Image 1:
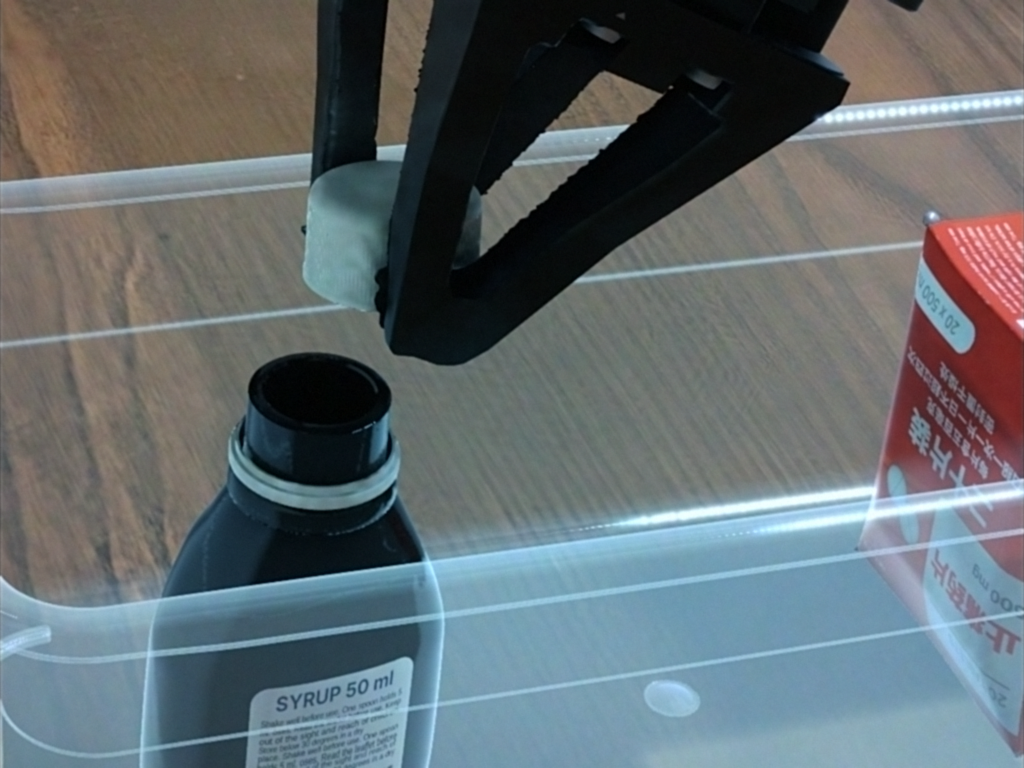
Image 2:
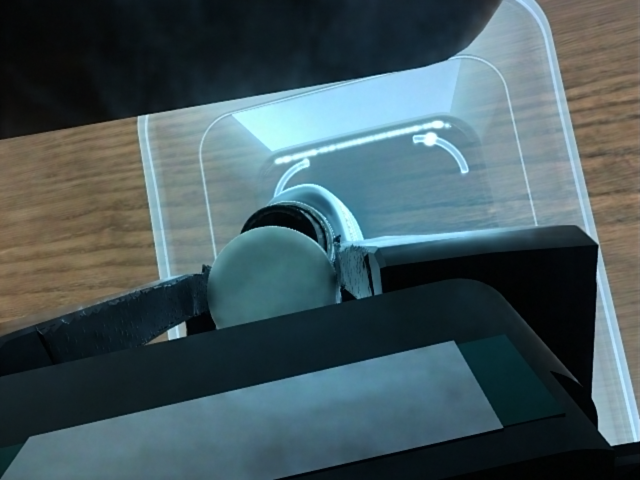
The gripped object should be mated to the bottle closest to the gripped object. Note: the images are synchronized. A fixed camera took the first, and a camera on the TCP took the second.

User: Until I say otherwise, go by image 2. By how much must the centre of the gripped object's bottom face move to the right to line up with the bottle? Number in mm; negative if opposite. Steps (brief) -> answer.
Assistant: Leading end at (279, 288), bottle at (277, 245)
Gap along the axis ≈ 18.7 mm
Pushed straight on, it lands at (296, 284)
Its miss has a component of 19.7 px to the right
Scale that way ≈ 3.33 px/mm
Offset = 19.7 / 3.33 = 5.9 mm
Answer: -5.9

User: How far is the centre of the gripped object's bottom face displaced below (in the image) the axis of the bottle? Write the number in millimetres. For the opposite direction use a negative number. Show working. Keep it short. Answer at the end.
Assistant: Leading end at (279, 288), bottle at (277, 245)
Gap along the axis ≈ 18.7 mm
Pushed straight on, it lands at (296, 284)
Its miss has a component of 38.7 px toward the bottom of the picture
Scale that way ≈ 3.44 px/mm
Offset = 38.7 / 3.44 = 11.3 mm
Answer: 11.3

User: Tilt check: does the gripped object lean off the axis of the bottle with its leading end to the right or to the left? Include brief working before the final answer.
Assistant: Leading end at (279, 288)
10 mm back along its center line: (274, 290)
If it were straight, that would be at (267, 290)
The difference has a component of 6.7 px to the right
At about 4.2 px/mm, that's 6.7 / 4.2 = 1.6 mm
Its back end leans asin(1.6 / 10) = 9° that way, so its leading end points to the left
Answer: left

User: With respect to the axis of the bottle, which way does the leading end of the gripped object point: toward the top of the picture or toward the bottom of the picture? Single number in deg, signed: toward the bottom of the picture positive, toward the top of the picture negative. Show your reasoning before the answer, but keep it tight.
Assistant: Leading end at (279, 288)
10 mm back along its center line: (274, 290)
If it were straight, that would be at (267, 290)
The difference has a component of 0.8 px toward the top of the picture
At about 4.38 px/mm, that's 0.8 / 4.38 = 0.2 mm
Its back end leans asin(0.2 / 10) = 1° that way, so its leading end points toward the bottom of the picture
Answer: 1
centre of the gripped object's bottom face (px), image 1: (391, 278)
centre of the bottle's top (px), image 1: (320, 390)
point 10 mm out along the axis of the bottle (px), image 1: (325, 341)
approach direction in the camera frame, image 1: [-0.12, 0.82, 0.57]
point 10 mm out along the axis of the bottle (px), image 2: (266, 244)
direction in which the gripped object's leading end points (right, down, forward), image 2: [0.03, 0.06, 1.00]
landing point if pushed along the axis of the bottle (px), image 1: (381, 369)

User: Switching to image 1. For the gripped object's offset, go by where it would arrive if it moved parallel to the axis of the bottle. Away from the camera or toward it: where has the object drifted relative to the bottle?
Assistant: Away from it
